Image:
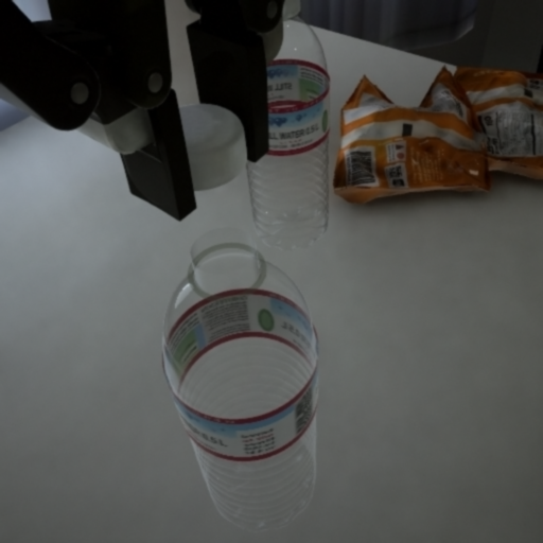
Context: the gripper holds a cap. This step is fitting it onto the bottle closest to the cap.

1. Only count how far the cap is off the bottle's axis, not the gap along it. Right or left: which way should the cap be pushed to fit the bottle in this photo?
It should be pushed to the right.
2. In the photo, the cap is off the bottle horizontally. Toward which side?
The left side
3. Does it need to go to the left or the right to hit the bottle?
right
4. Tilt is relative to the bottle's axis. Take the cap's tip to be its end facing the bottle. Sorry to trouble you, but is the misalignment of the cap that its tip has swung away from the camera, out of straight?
Yes
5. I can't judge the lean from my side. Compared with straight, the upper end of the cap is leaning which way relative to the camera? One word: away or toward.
toward
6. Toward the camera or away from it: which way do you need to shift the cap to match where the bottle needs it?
Toward
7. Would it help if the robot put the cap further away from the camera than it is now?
No
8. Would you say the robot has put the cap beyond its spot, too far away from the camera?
Yes
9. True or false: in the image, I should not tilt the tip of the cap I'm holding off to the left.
True
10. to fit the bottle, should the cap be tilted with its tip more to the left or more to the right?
right
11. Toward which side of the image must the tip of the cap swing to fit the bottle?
Right
